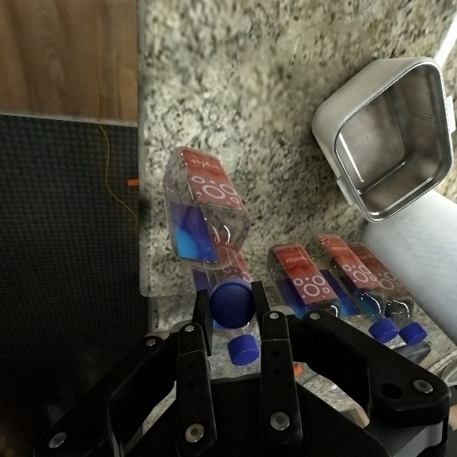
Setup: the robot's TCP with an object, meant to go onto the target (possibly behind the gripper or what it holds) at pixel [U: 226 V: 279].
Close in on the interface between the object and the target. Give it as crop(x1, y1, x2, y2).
crop(180, 240, 280, 340)
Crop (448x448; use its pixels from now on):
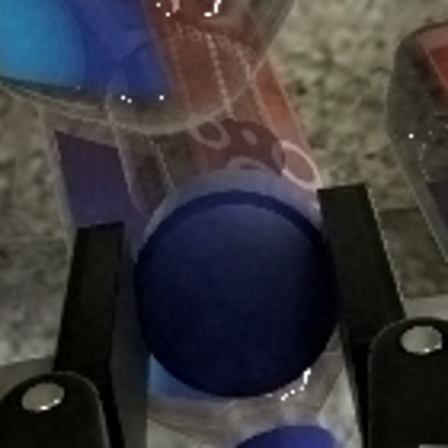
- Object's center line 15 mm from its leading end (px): (236, 293)
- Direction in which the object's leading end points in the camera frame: [0.03, 0.00, 1.00]
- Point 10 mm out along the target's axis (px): (225, 225)
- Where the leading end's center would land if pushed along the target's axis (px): (214, 198)
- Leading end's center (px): (237, 266)
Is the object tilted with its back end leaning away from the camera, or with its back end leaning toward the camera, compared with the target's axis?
Toward
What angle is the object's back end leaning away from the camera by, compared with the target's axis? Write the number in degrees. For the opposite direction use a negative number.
-41
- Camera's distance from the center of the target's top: 20.3 cm
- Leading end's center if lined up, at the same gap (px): (232, 246)
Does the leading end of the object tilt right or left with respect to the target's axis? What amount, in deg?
Right, 5°
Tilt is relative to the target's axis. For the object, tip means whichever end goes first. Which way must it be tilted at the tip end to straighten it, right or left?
left
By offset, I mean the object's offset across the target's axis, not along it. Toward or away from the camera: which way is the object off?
Away from the camera
